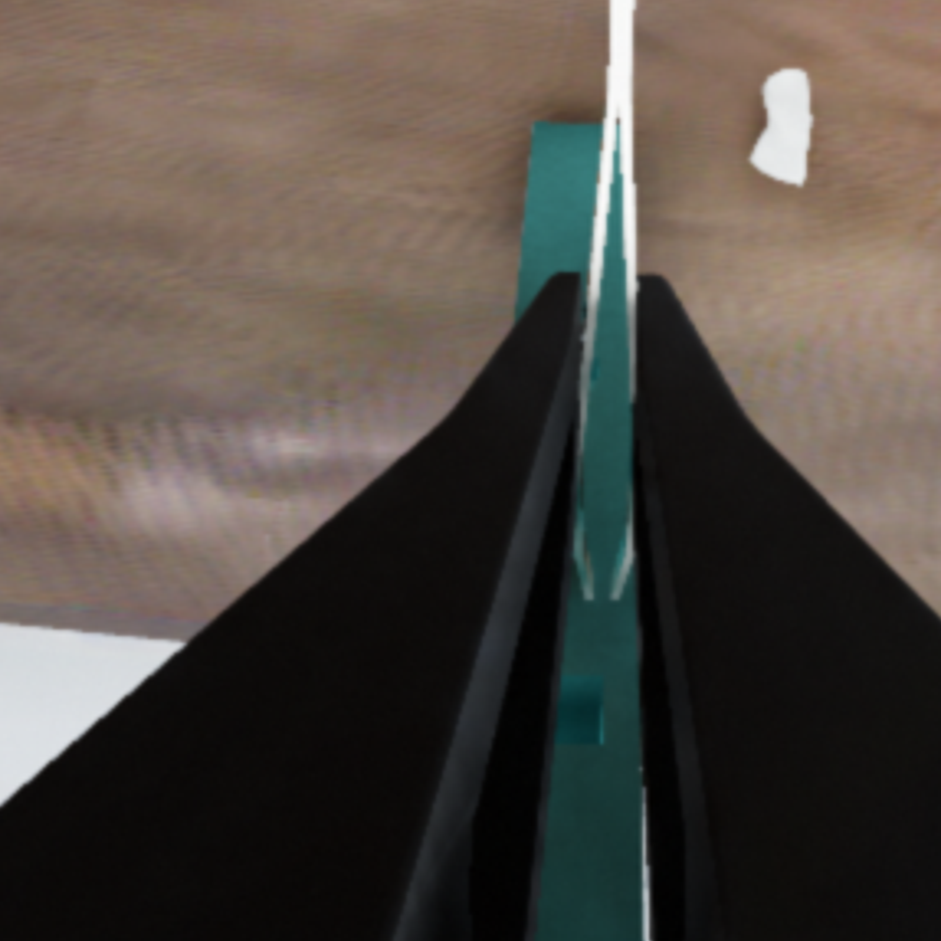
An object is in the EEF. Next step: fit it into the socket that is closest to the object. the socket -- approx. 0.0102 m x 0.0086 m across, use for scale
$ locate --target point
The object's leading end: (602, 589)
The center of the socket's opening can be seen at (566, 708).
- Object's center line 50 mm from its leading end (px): (612, 257)
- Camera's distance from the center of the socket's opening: 17.1 cm
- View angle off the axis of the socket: 21°
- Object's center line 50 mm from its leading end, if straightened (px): (616, 325)
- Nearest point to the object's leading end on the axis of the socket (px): (568, 604)
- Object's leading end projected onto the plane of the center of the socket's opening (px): (596, 694)
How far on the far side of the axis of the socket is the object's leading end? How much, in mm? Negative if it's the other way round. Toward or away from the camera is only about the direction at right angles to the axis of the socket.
2
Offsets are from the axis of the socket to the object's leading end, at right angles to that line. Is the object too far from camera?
Yes
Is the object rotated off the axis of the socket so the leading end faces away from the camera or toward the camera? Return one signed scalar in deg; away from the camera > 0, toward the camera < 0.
-11
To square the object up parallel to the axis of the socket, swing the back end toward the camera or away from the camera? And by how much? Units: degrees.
Toward, 11°
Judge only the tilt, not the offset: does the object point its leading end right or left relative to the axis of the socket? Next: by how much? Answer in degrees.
Right, 1°
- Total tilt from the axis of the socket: 11°
